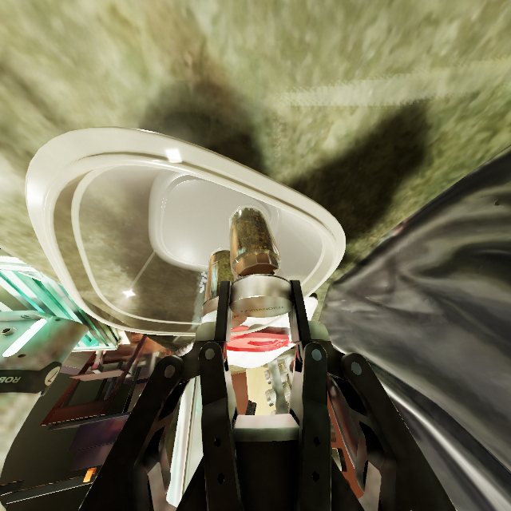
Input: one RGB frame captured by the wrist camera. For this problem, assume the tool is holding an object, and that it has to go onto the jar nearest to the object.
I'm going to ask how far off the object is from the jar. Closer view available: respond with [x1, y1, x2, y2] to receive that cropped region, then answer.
[200, 240, 300, 340]
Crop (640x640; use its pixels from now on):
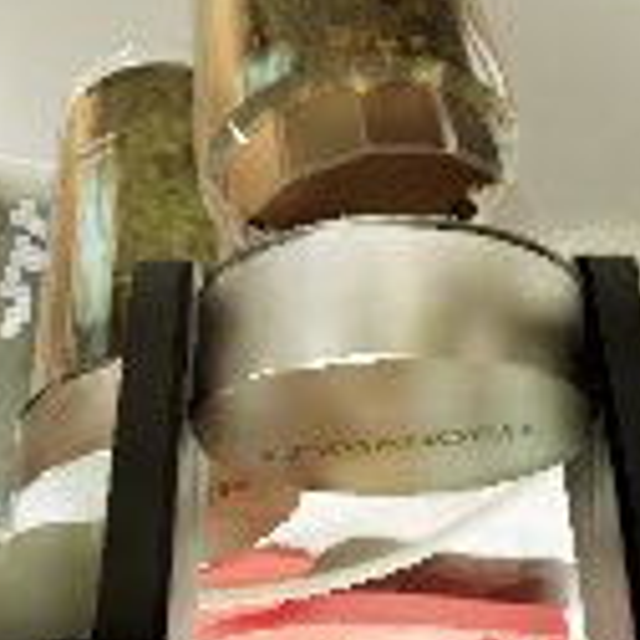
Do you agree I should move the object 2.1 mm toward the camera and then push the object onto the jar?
No. Swing the object's rear end 8° right and 7° toward the camera, pivoting on its leading end. Then make that move, and push it straight on.
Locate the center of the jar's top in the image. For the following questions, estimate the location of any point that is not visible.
(378, 254)
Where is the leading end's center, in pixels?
(390, 312)
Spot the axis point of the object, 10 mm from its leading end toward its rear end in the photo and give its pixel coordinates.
(394, 399)
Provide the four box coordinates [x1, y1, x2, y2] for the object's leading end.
[193, 211, 588, 386]
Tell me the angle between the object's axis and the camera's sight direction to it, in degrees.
65
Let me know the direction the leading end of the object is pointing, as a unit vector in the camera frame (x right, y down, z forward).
[-0.02, -0.80, 0.61]
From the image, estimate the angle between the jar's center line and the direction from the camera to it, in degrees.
54
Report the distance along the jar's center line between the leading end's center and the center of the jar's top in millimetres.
6.6 mm
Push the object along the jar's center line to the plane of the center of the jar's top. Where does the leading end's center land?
(381, 265)
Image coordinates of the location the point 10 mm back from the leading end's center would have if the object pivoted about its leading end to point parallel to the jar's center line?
(405, 392)
